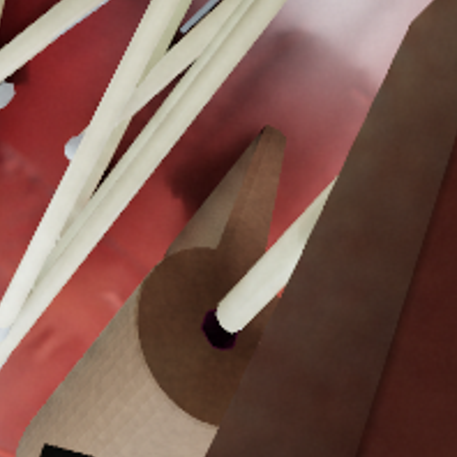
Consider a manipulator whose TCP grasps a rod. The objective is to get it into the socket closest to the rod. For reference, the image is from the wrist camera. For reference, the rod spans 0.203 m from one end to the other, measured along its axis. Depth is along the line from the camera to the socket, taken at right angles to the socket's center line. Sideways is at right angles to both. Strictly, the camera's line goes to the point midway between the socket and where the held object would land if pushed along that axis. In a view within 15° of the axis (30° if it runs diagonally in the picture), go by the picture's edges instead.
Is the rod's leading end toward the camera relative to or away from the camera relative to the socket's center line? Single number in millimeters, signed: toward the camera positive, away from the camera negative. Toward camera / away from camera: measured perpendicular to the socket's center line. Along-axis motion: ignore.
2.8
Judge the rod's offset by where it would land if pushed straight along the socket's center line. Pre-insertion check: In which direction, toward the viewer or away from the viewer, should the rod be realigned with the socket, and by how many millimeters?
Away from the viewer, 2.8 mm
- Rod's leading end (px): x=230, y=316
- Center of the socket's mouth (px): x=220, y=329
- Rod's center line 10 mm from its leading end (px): x=264, y=280
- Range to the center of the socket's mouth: 13.5 cm
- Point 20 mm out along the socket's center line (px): x=284, y=258
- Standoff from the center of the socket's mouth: 6.8 mm
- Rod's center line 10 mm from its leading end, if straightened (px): x=263, y=279
